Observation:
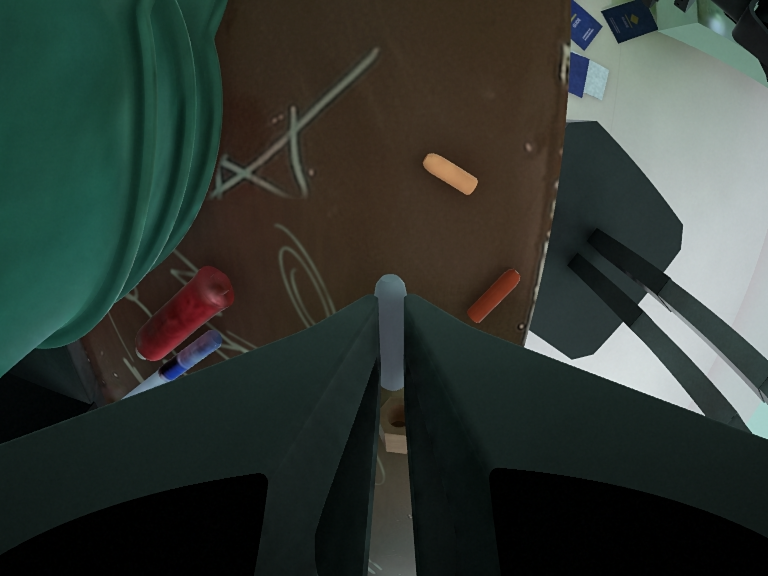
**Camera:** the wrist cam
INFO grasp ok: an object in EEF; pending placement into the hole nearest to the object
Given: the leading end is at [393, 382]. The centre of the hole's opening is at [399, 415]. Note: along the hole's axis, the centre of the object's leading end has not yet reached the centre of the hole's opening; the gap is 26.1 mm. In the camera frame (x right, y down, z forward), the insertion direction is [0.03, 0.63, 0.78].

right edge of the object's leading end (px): [407, 382]
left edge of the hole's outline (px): [386, 415]
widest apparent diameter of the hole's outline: 25 px
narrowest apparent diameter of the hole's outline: 23 px
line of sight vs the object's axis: 47 degrees
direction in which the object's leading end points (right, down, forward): [0.04, 0.88, 0.47]
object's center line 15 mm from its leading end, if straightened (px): [392, 353]

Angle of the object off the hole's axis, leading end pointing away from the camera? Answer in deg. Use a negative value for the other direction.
-23

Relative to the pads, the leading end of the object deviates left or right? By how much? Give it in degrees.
right, 1 degree
